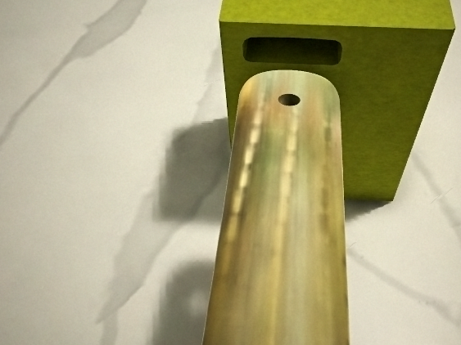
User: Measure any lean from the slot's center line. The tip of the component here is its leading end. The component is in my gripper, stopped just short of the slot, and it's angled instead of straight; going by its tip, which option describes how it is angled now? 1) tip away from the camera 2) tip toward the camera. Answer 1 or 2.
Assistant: 1

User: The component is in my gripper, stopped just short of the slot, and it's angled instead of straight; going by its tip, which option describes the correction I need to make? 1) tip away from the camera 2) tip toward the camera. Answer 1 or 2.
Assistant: 2

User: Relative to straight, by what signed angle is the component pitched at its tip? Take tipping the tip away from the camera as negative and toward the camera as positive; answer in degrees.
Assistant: -13.7°

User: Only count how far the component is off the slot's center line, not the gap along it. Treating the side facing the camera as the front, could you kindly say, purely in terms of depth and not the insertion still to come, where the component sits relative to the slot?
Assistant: In front of it

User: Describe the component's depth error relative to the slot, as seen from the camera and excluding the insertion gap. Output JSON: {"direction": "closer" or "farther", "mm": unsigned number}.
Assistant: {"direction": "closer", "mm": 4}
